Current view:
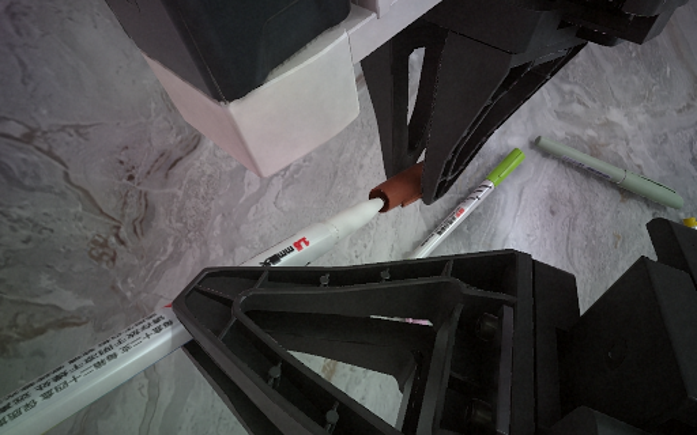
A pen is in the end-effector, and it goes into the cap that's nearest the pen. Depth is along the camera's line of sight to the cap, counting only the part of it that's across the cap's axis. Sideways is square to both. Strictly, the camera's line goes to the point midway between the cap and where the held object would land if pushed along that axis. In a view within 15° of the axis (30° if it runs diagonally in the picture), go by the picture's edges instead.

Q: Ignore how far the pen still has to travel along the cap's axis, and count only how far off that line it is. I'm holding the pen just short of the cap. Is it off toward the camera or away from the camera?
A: It's off toward the camera.

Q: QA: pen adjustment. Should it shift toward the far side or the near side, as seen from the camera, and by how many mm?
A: Far side, 9.8 mm

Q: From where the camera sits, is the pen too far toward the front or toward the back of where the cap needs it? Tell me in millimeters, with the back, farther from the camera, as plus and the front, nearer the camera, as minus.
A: -9.8 mm
